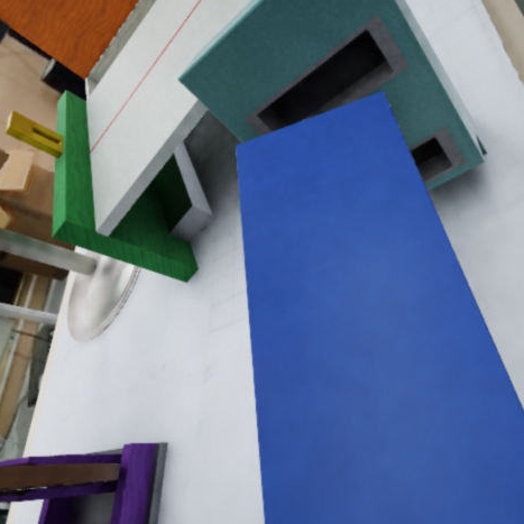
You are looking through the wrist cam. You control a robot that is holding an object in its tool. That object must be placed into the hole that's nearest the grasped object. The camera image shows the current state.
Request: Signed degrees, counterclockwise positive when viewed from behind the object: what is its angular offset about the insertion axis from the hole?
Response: -21

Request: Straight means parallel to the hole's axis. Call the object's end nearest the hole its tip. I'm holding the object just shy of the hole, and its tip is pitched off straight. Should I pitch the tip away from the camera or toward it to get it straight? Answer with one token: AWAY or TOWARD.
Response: AWAY

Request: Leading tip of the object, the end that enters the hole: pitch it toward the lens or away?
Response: Away

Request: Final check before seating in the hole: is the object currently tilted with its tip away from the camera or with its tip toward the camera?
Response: It is tilted with its tip 5° toward the camera.

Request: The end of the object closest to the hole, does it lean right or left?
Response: It leans left.

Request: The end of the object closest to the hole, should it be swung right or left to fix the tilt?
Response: It should be swung right.
